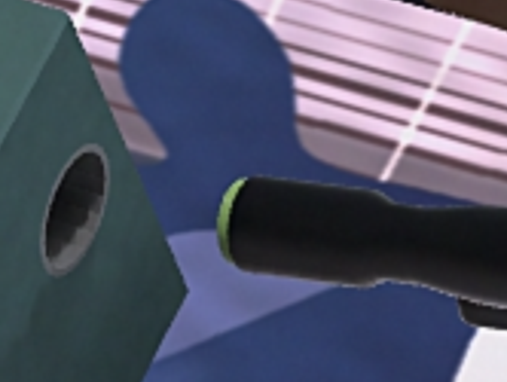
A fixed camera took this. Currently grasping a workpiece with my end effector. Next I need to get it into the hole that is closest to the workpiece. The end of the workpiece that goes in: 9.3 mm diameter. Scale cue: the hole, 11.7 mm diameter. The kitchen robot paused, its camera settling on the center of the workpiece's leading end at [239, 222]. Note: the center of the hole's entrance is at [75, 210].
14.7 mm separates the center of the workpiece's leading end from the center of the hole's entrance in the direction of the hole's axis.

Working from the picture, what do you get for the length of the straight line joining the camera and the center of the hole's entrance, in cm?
46.0 cm
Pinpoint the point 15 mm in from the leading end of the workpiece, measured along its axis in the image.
[375, 239]
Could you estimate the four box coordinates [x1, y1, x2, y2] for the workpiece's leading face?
[214, 174, 264, 270]
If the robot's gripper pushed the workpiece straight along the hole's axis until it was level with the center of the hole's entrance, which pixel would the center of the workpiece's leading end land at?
[106, 179]
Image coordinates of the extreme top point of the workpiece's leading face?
[248, 174]
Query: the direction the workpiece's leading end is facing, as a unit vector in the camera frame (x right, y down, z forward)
[-0.85, -0.10, 0.51]
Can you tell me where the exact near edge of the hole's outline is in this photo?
[51, 202]
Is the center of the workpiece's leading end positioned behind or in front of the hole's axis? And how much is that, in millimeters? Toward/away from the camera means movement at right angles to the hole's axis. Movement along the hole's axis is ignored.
Behind, 5.0 mm
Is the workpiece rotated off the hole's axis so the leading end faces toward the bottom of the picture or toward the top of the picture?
Down
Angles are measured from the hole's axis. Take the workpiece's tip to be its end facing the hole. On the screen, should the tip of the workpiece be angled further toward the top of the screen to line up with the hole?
Yes
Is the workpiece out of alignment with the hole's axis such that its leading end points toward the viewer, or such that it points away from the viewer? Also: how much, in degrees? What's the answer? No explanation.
Away, 9°
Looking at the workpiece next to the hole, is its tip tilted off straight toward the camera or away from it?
Its tip is tilted off away from the camera.
